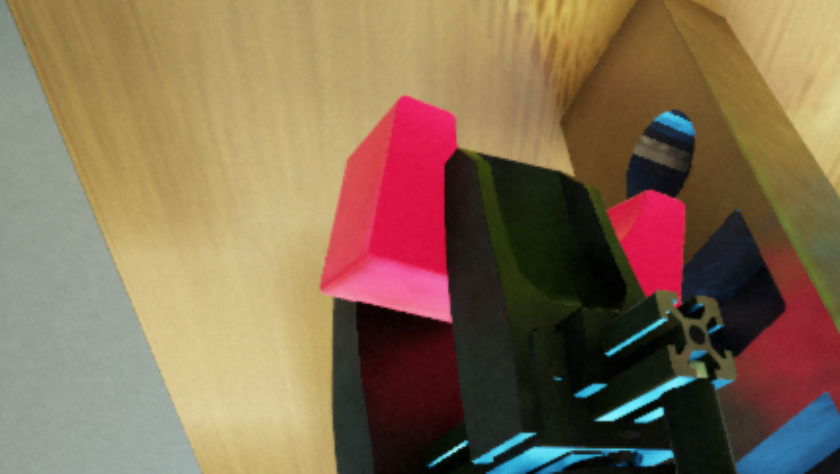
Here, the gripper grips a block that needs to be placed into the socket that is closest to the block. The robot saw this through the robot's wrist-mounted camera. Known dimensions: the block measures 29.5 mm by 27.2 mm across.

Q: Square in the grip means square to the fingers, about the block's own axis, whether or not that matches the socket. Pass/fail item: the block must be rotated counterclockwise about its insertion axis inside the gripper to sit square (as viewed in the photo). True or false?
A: True
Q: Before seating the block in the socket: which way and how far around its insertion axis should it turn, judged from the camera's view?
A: counterclockwise 29°
